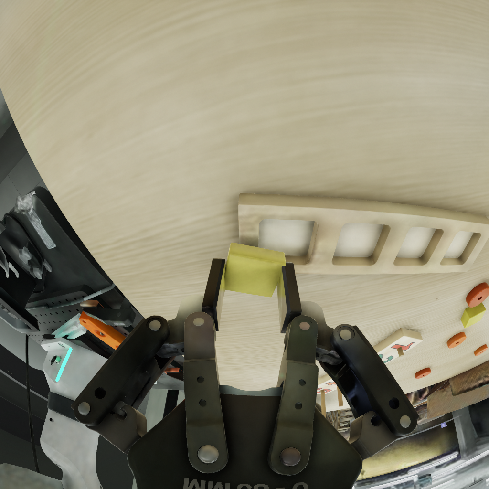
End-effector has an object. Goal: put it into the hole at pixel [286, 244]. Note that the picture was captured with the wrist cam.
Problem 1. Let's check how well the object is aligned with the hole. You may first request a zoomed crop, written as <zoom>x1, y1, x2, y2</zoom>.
<zoom>120, 160, 350, 390</zoom>
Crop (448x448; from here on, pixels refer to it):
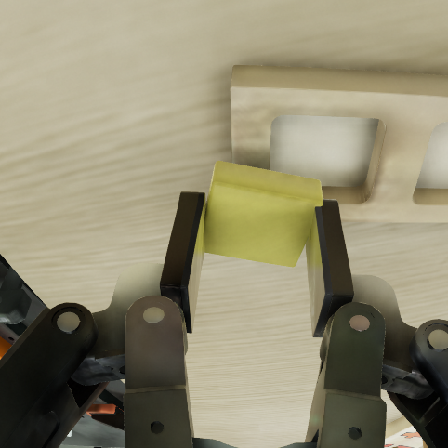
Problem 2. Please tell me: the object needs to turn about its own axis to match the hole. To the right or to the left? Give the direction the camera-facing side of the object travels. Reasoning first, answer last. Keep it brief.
Across its leading end, its midline runs from (207, 195) to (307, 213)
Matched to the hole, that would run from (207, 202) to (309, 206)
So it's rolled about 12° to the right
=> left
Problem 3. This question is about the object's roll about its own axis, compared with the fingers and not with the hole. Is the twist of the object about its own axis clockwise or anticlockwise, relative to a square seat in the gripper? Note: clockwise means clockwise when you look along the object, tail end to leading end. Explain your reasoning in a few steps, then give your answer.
Across its leading end, its midline runs from (207, 195) to (307, 213)
Square in the fingers, that would run from (207, 201) to (309, 207)
So it's rolled about 10° clockwise
=> clockwise
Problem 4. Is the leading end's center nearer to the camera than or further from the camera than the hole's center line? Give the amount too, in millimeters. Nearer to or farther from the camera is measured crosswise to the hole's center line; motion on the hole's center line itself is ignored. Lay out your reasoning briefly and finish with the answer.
Leading end at (258, 204), hole at (324, 163)
Gap along the axis ≈ 11.7 mm
Pushed straight in, it lands at (258, 179)
Its miss has a component of 12.3 px further from the camera
Scale that way ≈ 2.35 px/mm
Offset = 12.3 / 2.35 = 5.2 mm
=> further, 5.2 mm
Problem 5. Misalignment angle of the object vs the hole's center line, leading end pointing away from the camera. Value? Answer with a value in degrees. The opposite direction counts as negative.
1
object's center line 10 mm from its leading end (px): (257, 227)
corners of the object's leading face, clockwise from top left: (216, 158), (321, 178), (294, 243), (200, 227)
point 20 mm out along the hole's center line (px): (330, 207)
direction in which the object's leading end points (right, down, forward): [0.05, -0.62, 0.78]
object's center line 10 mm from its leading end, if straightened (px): (257, 228)
